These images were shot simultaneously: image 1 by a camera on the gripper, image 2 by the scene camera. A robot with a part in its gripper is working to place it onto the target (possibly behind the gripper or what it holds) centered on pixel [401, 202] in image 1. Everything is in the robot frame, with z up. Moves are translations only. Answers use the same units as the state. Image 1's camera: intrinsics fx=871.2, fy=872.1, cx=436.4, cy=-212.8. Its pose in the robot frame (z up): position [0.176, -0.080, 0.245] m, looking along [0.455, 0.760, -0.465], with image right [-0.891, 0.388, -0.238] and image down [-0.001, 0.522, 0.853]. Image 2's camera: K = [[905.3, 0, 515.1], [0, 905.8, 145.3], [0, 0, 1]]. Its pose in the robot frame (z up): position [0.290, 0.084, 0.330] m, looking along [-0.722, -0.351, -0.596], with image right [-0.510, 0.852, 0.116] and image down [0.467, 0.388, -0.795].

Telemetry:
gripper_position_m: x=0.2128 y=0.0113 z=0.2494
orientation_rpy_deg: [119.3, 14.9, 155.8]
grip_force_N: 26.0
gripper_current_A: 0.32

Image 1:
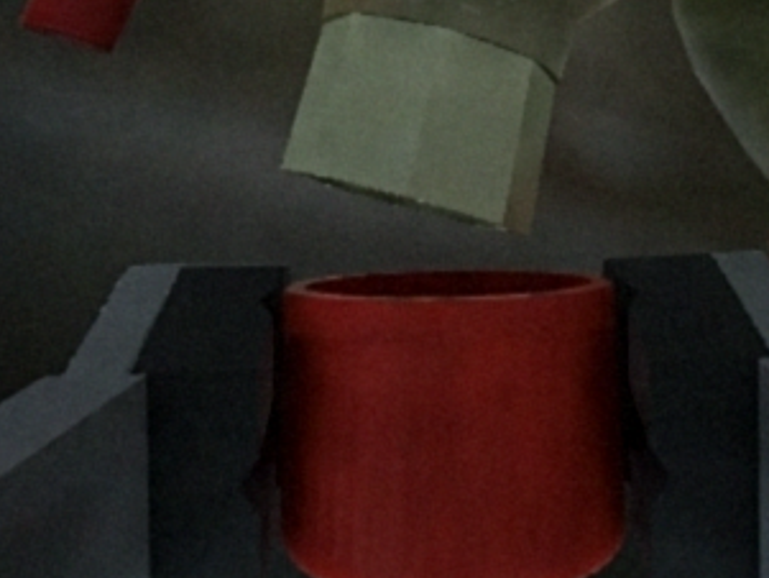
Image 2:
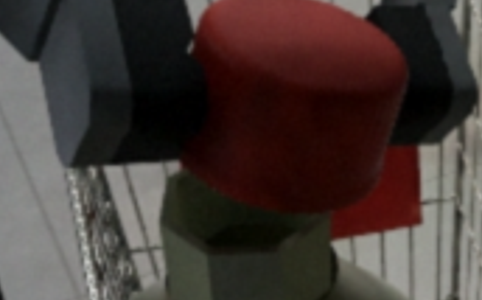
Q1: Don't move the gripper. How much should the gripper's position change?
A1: x=0.0000 y=0.0000 z=0.0000
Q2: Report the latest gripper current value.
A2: 0.32 A
